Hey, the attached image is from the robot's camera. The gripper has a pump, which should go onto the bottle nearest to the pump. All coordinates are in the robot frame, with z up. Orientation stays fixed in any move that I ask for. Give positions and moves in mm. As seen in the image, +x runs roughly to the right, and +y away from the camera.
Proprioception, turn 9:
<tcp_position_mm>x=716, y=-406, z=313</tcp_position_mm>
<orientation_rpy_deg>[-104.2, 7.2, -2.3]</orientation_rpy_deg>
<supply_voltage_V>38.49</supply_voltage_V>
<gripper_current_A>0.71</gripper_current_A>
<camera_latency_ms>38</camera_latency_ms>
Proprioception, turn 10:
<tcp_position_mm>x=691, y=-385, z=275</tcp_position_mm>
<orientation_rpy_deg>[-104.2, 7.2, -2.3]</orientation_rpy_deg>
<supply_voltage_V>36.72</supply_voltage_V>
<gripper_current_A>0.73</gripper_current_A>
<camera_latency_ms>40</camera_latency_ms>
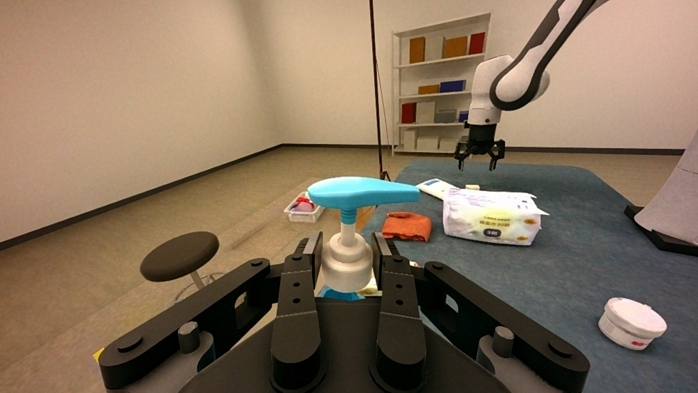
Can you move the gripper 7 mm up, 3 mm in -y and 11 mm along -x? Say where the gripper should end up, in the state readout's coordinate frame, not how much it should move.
x=680, y=-388, z=282
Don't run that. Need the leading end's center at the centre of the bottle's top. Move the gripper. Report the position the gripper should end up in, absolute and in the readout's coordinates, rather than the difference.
x=683, y=-389, z=252
